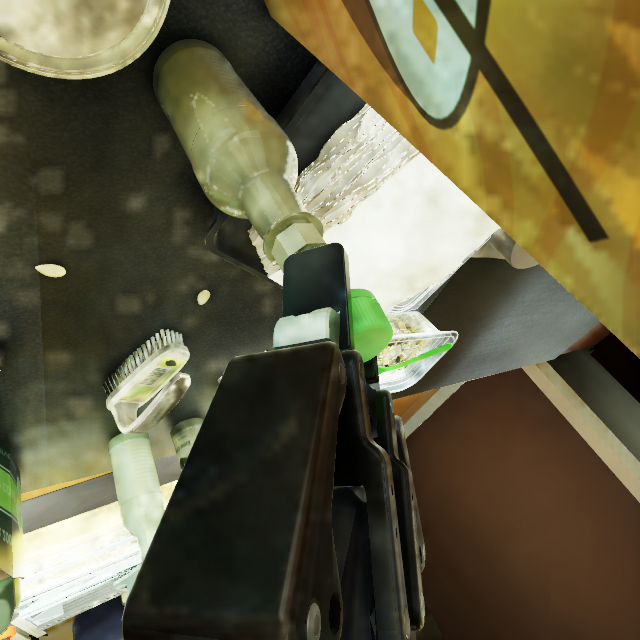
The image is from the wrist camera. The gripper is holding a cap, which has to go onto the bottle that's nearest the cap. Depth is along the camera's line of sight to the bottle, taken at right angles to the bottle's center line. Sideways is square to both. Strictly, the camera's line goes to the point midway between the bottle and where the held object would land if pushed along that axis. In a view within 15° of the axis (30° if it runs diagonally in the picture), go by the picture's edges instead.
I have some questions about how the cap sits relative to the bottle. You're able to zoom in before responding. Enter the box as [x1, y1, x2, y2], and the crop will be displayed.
[250, 220, 420, 390]
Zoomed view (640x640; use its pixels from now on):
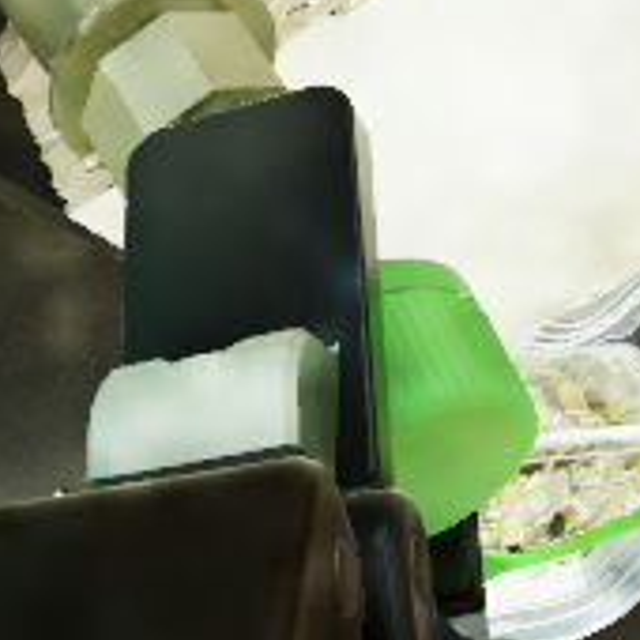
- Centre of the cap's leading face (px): x=343, y=349
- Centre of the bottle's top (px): x=221, y=164
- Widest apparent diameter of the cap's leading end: 279 px
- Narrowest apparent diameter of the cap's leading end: 141 px
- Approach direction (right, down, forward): [-0.43, -0.73, 0.52]
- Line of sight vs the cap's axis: 59.6 degrees
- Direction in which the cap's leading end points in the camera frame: [-0.35, -0.78, 0.51]
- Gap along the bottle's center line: 25.8 mm
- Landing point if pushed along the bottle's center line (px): x=227, y=167

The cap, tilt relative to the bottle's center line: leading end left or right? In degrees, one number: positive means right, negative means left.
5.7
